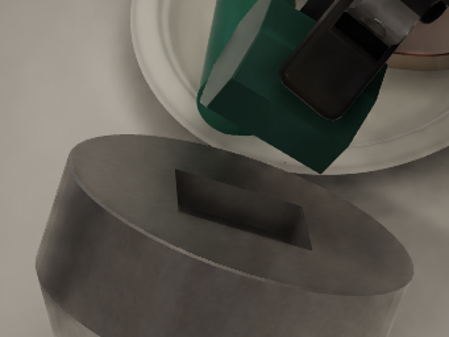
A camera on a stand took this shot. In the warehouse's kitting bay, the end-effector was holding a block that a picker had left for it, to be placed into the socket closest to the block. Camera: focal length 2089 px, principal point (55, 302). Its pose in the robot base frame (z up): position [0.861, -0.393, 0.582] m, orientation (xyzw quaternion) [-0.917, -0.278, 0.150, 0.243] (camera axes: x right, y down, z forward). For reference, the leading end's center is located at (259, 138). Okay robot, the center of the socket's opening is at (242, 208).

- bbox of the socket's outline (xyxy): [174, 168, 313, 251]
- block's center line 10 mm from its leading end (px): (276, 109)
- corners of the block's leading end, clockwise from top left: (198, 101), (310, 167), (322, 175), (206, 107)
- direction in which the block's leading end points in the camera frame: [-0.51, 0.85, 0.14]
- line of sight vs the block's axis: 89°
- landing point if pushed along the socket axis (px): (236, 203)
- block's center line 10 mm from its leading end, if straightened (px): (270, 107)
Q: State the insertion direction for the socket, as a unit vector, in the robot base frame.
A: [0.00, -0.67, -0.74]
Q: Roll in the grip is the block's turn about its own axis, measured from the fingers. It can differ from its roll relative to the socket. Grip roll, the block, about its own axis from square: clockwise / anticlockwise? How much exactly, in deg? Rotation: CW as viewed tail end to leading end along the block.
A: anticlockwise, 1°
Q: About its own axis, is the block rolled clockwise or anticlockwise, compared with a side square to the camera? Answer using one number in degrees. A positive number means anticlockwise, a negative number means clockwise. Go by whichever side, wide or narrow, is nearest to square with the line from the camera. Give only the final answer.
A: +12
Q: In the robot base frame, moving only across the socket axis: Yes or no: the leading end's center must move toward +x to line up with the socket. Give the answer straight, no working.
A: yes
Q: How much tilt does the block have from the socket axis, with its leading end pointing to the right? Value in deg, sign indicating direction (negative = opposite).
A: -11
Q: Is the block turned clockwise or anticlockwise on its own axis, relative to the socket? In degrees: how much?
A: 0°
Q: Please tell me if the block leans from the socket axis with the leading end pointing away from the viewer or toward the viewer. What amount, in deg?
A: toward, 15°
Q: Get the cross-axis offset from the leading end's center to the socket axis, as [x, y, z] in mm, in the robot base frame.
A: [3.2, -1.4, 1.2]
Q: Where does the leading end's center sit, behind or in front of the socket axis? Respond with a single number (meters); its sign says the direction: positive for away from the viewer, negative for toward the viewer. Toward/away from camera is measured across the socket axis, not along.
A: +0.003
